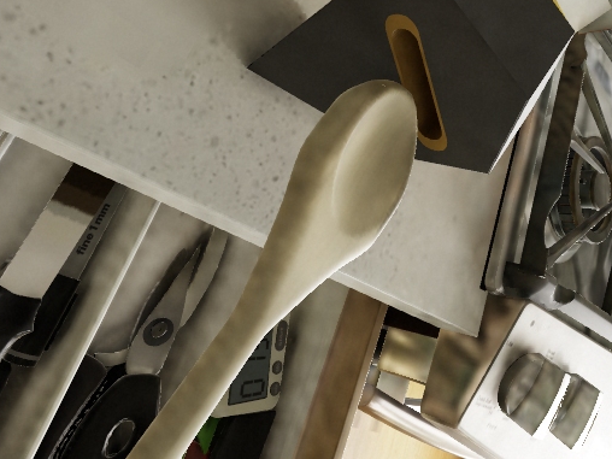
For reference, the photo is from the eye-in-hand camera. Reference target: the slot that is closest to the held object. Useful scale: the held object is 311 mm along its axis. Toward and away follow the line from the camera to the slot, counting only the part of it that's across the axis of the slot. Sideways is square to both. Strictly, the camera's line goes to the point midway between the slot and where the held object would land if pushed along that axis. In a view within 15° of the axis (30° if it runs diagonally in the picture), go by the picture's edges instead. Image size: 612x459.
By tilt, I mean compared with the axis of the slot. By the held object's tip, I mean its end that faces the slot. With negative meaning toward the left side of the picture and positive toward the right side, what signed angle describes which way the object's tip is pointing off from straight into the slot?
-6°
